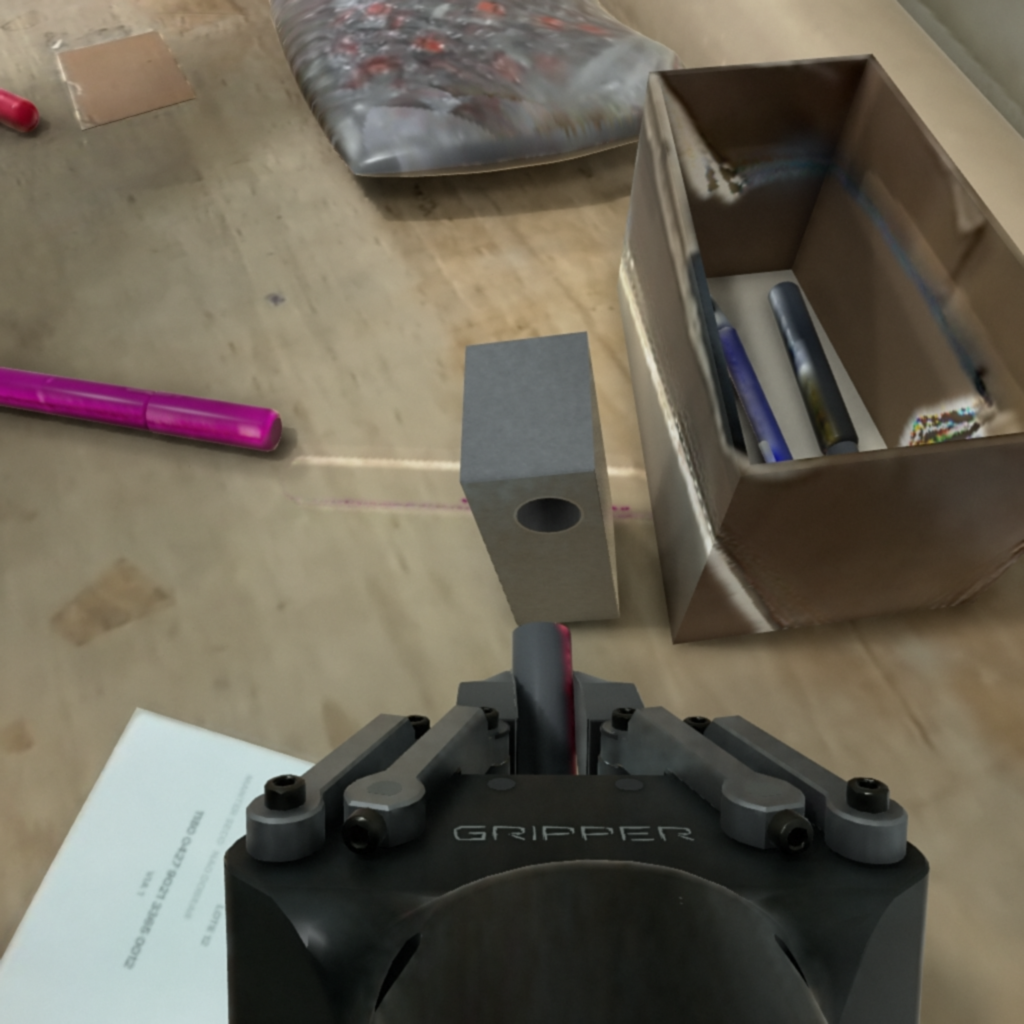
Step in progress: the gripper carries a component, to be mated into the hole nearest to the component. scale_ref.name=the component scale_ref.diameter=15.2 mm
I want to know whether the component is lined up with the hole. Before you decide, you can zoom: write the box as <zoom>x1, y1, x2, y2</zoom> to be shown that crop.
<zoom>390, 360, 860, 830</zoom>
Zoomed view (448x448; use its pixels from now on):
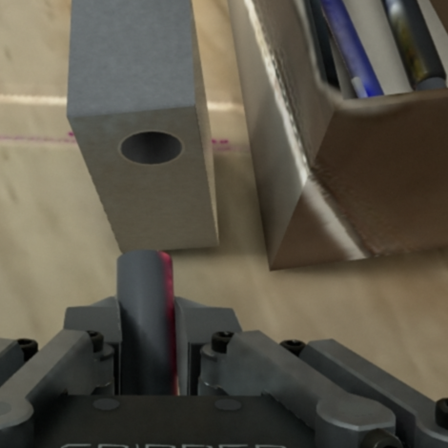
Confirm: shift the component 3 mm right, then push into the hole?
Yes. It's already straight, so go ahead.
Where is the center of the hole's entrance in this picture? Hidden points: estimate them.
(151, 148)
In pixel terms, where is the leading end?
(144, 262)
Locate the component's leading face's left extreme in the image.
(115, 262)
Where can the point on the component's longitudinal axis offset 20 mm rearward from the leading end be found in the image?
(145, 332)
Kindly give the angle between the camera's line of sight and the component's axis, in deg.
65
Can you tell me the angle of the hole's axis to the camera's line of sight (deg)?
58
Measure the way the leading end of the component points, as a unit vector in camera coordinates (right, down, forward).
[0.00, -0.83, 0.55]
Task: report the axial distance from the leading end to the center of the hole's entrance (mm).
36
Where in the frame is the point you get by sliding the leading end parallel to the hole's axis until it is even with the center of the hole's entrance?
(142, 148)
